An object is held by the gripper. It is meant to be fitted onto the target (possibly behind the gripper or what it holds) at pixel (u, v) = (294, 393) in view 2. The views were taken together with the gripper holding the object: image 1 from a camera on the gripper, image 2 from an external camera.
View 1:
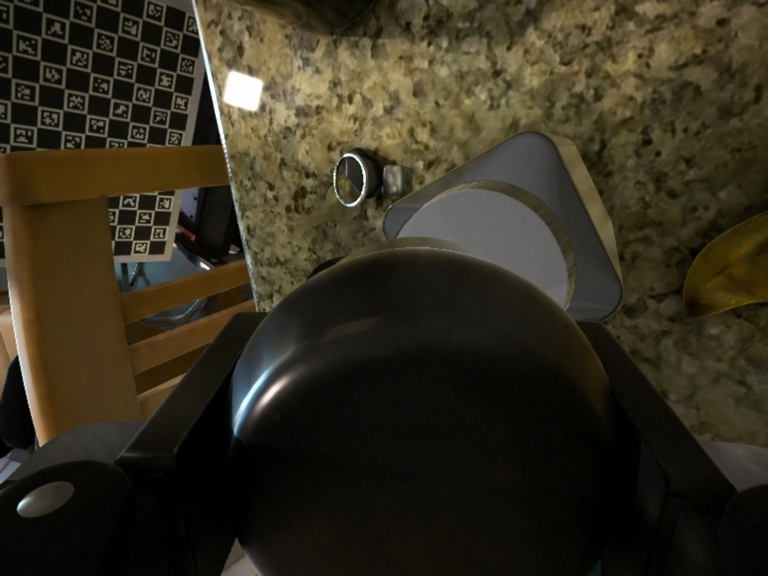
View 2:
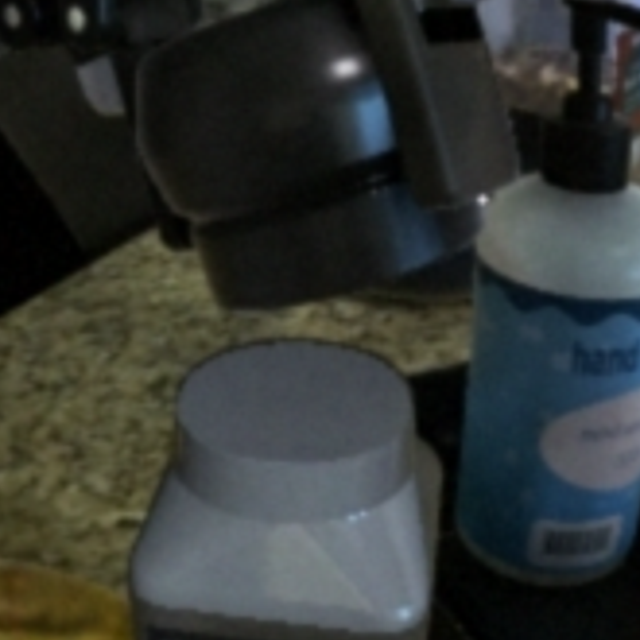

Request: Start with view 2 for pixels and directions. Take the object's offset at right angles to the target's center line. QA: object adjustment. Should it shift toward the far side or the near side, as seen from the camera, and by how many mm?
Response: Near side, 5 mm
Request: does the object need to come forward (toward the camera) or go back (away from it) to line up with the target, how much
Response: forward, 5 mm
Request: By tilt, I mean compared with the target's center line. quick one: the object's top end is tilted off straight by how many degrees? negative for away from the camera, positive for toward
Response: -11.9°
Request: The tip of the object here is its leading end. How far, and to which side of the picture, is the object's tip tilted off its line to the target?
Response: 16.6° to the right
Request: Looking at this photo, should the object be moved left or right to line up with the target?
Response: It should be moved left.
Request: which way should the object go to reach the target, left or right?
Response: left
